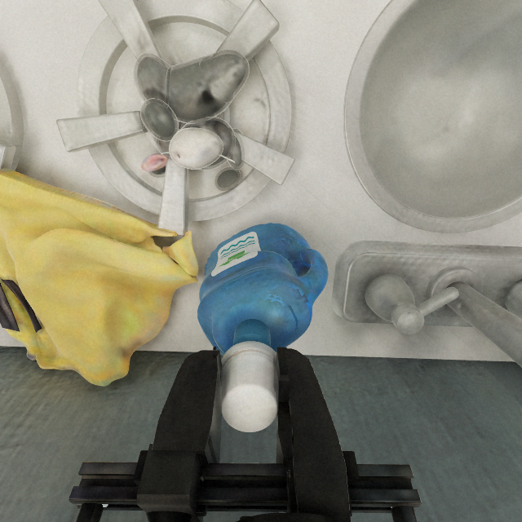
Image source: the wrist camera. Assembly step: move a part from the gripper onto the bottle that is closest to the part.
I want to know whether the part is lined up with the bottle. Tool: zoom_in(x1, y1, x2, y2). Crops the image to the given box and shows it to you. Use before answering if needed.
zoom_in(170, 340, 310, 480)
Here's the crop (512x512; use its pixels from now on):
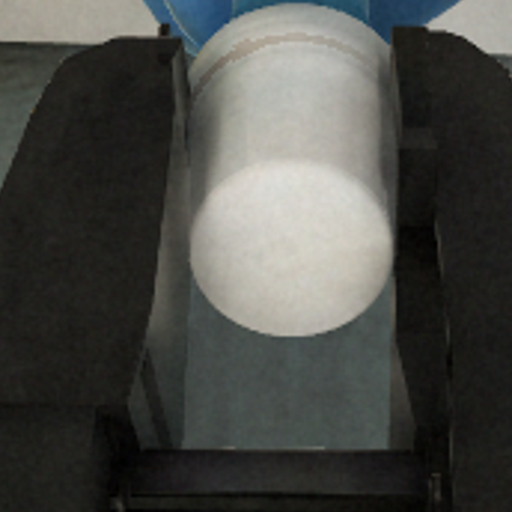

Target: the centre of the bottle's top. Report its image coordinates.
(299, 40)

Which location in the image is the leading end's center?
(296, 103)

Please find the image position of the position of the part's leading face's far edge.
(292, 202)

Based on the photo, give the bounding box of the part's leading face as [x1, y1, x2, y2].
[182, 0, 410, 202]

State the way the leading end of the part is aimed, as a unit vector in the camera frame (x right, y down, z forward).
[-0.01, -0.25, 0.97]

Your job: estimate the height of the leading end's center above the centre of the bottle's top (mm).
1.5 mm

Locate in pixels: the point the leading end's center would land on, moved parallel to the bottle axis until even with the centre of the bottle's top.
(296, 95)

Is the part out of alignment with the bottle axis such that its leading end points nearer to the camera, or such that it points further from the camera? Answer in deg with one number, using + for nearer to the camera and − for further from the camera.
-4.1

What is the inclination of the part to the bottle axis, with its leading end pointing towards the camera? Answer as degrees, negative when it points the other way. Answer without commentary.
-4.1

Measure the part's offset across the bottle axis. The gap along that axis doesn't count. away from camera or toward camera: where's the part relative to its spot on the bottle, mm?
away from camera, 7.1 mm

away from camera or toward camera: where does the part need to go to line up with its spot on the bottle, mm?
toward camera, 7.1 mm

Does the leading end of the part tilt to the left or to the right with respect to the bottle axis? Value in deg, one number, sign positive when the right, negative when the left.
-0.3

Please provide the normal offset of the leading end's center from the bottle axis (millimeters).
7.1 mm
